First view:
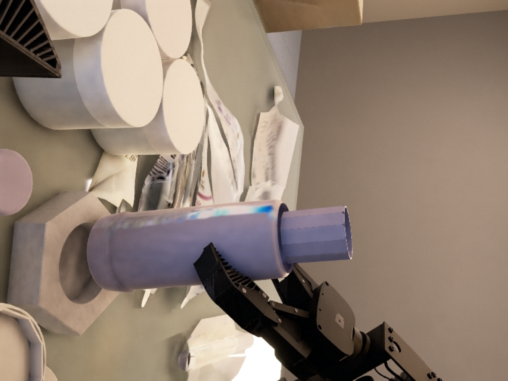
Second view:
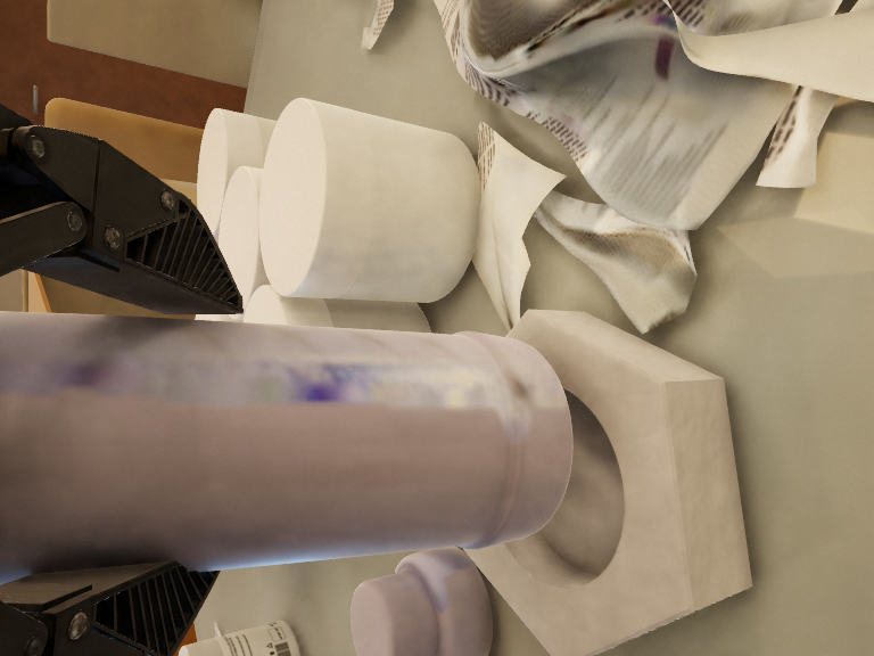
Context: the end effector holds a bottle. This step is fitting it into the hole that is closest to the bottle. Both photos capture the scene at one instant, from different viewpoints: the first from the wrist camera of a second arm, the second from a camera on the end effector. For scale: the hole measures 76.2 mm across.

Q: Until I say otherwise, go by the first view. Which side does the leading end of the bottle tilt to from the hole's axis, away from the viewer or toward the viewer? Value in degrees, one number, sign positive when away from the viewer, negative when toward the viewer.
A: 0
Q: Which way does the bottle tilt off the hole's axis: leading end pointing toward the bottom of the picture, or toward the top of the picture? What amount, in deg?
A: 7° down
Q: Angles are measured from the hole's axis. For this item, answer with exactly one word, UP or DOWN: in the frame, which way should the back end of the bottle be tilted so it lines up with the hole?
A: DOWN
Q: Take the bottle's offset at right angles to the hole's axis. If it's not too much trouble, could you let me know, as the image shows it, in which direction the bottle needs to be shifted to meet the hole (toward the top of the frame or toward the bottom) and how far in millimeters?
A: Toward the bottom of the frame, 10 mm
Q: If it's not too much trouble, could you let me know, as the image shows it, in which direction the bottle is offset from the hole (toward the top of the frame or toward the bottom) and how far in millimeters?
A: Toward the top of the frame, 10 mm
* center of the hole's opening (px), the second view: (543, 482)
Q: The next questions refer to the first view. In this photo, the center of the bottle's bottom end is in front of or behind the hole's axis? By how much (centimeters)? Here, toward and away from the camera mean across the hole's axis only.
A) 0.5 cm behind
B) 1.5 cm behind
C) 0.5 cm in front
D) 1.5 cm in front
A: B
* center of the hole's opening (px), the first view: (86, 262)
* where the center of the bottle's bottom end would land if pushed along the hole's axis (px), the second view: (538, 433)
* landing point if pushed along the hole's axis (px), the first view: (97, 252)
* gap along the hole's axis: 1.1 cm
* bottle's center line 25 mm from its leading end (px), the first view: (130, 251)
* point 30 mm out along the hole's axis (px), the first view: (114, 264)
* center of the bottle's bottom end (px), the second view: (516, 435)
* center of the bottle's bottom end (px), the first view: (107, 253)
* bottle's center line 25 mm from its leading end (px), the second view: (458, 436)
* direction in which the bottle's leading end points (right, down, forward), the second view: [0.89, 0.07, 0.45]
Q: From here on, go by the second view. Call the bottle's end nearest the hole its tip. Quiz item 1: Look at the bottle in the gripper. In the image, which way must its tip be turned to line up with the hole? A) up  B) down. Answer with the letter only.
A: A
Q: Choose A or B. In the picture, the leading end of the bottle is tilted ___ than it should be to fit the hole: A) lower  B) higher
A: A
